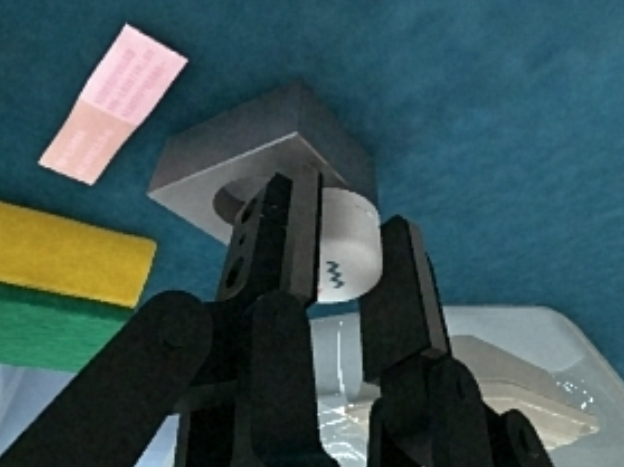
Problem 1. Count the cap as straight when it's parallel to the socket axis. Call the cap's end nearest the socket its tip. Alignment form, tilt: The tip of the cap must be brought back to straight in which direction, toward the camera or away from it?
The tip must be brought back 7° toward the camera.
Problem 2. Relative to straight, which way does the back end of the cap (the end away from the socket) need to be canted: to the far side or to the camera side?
Far side
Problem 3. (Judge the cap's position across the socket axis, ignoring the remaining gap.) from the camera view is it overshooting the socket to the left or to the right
to the right
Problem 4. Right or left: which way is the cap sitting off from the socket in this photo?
right
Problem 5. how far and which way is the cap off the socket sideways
18.5 mm right
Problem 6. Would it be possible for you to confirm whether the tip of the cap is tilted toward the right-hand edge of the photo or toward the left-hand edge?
It is tilted toward the right-hand edge.
